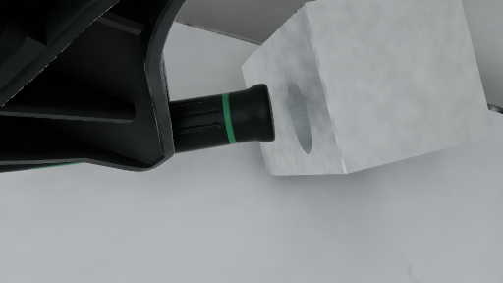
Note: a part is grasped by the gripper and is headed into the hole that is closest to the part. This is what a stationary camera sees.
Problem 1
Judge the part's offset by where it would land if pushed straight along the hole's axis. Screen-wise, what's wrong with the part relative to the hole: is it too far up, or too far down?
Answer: It's too far up on the screen.
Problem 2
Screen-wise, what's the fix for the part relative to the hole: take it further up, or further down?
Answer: Take it further down on the screen.
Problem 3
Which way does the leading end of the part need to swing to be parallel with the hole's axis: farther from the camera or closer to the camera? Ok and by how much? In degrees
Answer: 13 degrees farther
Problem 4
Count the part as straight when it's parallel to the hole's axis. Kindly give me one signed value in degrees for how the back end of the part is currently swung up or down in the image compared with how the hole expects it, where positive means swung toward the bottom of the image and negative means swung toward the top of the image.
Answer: -5°
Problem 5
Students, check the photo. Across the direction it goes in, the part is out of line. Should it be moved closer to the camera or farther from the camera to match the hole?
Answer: Closer
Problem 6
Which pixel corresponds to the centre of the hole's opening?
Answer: (299, 117)
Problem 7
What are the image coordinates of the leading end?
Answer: (272, 111)
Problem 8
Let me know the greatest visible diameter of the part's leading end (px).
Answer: 59
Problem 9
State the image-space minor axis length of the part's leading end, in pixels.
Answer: 2
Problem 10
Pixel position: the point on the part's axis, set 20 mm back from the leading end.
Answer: (209, 121)
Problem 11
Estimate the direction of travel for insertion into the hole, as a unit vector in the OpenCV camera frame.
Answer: [0.96, -0.23, 0.16]
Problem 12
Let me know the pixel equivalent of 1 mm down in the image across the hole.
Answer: 3.3
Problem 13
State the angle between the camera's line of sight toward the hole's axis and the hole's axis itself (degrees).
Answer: 77
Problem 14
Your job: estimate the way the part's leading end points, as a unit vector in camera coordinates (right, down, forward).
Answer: [0.99, -0.15, -0.07]
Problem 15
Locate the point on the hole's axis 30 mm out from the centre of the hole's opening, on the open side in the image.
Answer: (202, 141)
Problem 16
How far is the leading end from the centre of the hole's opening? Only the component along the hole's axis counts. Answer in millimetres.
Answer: 6 mm
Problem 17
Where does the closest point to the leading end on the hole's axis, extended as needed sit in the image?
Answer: (282, 121)
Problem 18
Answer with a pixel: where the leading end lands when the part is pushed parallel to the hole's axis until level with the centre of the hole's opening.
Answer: (289, 107)
